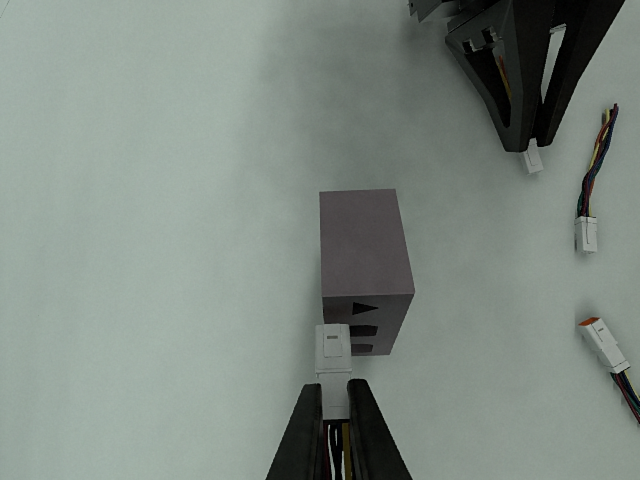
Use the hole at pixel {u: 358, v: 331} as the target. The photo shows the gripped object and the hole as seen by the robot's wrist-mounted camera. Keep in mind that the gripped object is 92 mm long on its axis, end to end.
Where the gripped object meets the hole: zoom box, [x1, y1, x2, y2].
[200, 240, 440, 480]
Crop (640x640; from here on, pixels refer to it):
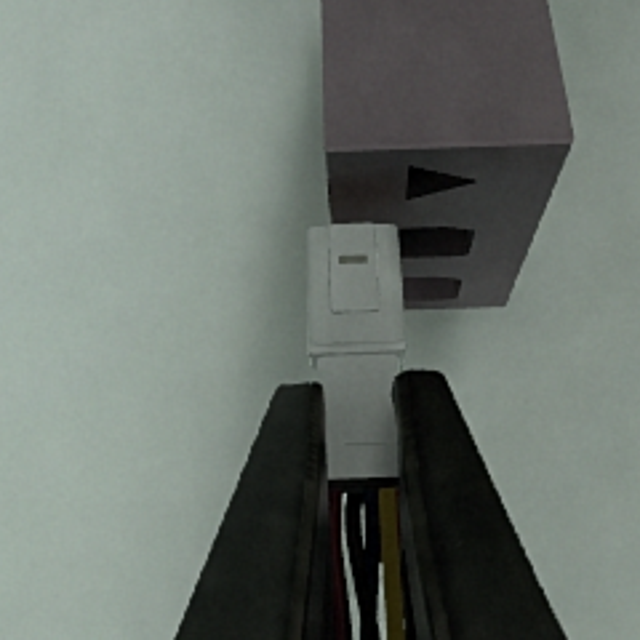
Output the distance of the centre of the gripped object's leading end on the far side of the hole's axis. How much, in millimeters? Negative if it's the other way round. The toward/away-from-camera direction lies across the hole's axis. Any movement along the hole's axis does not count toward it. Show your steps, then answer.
Leading end at [351, 235], hole at [423, 243]
Gap along the axis ≈ 4.9 mm
Pushed straight in, it lands at [350, 196]
Its miss has a component of 50.3 px nearer to the camera
Scale that way ≈ 2.91 px/mm
Offset = 50.3 / 2.91 = 17.3 mm
=> -17.3
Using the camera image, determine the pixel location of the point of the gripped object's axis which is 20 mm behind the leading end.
[360, 417]
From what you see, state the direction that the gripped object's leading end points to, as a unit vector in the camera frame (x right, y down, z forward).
[-0.03, -0.83, 0.56]
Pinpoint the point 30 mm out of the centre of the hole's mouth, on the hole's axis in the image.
[444, 490]
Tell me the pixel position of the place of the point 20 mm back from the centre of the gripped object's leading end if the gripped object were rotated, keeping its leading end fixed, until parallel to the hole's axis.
[358, 417]
